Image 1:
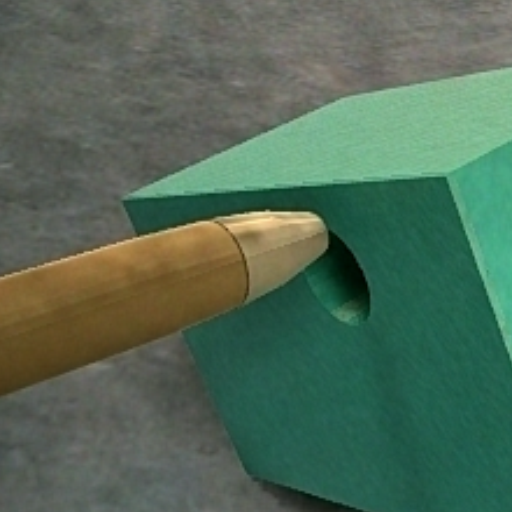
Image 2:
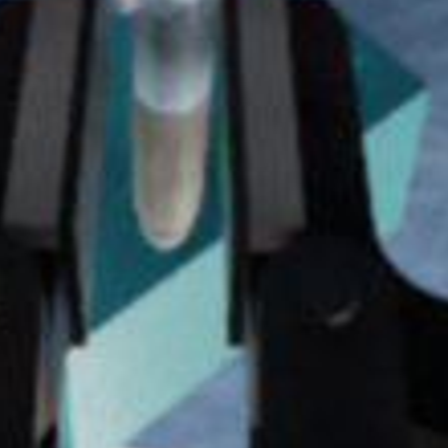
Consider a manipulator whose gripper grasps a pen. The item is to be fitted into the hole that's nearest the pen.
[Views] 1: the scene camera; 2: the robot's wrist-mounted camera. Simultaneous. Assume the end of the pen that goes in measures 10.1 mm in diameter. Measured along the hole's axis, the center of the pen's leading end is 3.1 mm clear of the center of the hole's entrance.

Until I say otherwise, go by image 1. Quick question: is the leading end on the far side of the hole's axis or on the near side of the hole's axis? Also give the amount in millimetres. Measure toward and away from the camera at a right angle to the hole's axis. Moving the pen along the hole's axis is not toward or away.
near side, 7.3 mm
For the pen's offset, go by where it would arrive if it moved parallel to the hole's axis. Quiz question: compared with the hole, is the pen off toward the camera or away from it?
Toward it
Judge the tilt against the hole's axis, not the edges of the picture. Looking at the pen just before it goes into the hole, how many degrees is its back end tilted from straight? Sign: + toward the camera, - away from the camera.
+9°
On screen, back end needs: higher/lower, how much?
Lower, 7°
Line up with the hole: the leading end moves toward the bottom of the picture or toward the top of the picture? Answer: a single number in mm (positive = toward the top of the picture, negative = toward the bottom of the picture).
-5.2
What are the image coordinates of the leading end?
(317, 232)
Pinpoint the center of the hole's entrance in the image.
(333, 275)
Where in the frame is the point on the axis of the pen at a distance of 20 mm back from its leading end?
(166, 282)
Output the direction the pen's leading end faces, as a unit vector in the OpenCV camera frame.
[0.65, -0.31, 0.69]
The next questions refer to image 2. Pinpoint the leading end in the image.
(165, 236)
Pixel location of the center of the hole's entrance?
(165, 198)
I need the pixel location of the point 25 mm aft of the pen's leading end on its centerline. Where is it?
(168, 174)
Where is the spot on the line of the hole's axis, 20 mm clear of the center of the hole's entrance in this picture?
(167, 125)
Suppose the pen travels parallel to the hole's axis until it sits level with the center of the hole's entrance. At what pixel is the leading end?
(164, 246)
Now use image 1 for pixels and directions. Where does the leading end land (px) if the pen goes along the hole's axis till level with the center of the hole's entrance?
(338, 221)
